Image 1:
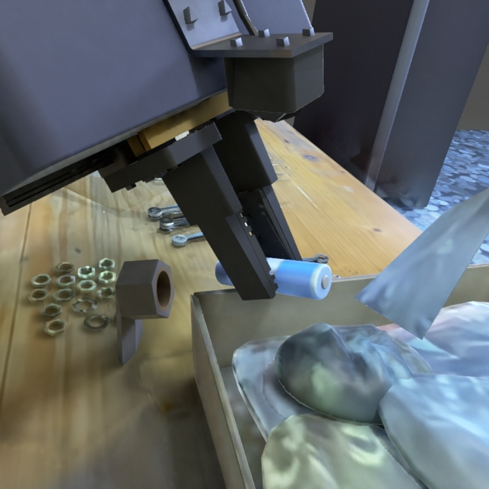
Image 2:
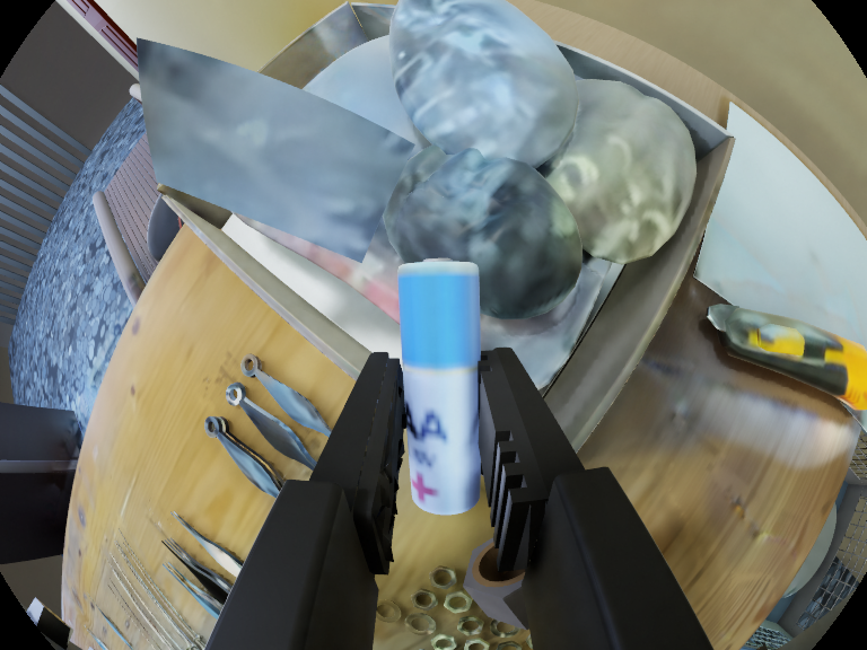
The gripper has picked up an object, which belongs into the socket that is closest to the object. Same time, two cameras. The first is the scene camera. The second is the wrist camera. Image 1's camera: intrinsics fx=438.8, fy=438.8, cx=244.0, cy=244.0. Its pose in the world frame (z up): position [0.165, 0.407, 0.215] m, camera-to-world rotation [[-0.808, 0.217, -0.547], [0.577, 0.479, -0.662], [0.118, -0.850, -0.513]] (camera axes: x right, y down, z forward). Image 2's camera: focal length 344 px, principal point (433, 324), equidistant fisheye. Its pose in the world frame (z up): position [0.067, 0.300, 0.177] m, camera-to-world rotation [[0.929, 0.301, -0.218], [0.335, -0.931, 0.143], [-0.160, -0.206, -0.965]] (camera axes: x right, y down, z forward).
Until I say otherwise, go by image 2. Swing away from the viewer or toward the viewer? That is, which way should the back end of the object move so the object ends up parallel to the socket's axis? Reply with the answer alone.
away
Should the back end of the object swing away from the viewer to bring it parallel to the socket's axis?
yes
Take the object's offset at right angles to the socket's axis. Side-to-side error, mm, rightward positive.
-5 mm
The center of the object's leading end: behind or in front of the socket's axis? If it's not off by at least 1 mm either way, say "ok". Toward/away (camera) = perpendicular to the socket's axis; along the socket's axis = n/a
in front
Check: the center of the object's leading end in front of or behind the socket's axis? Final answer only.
in front
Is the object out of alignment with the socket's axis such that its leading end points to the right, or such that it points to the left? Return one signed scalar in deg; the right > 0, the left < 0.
-24
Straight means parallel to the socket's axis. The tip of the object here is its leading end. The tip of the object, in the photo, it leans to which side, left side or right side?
left
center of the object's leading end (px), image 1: (224, 268)
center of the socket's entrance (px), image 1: (163, 289)
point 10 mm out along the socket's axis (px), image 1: (184, 287)
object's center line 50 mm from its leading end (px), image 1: (323, 282)
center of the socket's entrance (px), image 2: (508, 557)
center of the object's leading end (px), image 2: (446, 498)
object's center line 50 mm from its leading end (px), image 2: (438, 264)
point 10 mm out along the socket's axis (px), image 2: (493, 534)
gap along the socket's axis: 30 mm
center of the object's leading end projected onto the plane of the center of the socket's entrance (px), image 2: (500, 578)
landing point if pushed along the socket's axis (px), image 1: (162, 272)
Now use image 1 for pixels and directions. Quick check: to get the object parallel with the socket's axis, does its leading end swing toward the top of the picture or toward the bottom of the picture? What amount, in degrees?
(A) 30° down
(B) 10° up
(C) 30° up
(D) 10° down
D
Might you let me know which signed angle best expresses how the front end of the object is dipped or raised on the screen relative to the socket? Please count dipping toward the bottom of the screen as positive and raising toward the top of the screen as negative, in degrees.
-10°
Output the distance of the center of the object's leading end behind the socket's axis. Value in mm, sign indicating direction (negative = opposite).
-1
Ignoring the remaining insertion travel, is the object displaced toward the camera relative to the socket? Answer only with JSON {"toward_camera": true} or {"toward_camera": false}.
{"toward_camera": true}
